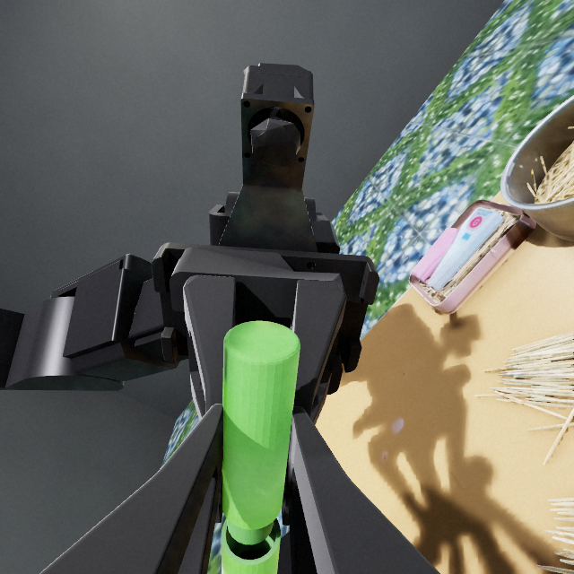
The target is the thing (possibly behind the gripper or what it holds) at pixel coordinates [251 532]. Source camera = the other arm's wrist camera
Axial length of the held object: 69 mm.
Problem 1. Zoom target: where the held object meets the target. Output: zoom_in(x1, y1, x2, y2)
zoom_in(160, 324, 410, 574)
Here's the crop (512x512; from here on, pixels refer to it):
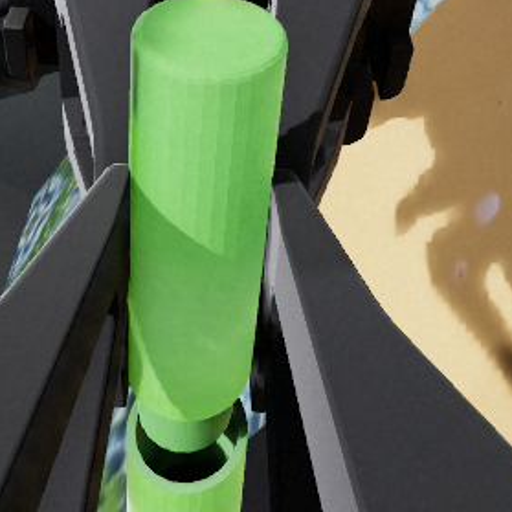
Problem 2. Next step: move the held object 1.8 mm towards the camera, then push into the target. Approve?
Yes. It's already straight, so go ahead.
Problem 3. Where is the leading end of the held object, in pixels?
(185, 404)
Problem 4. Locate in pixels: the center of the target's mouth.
(187, 427)
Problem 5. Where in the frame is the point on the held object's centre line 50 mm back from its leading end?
(202, 150)
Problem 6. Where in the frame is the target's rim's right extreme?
(239, 426)
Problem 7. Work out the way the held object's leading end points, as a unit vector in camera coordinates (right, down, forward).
[-0.08, 0.91, 0.40]
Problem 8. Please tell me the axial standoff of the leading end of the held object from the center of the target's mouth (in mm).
2.8 mm
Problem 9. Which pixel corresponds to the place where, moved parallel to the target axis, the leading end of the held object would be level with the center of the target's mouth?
(185, 415)
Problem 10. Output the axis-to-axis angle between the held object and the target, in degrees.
1°
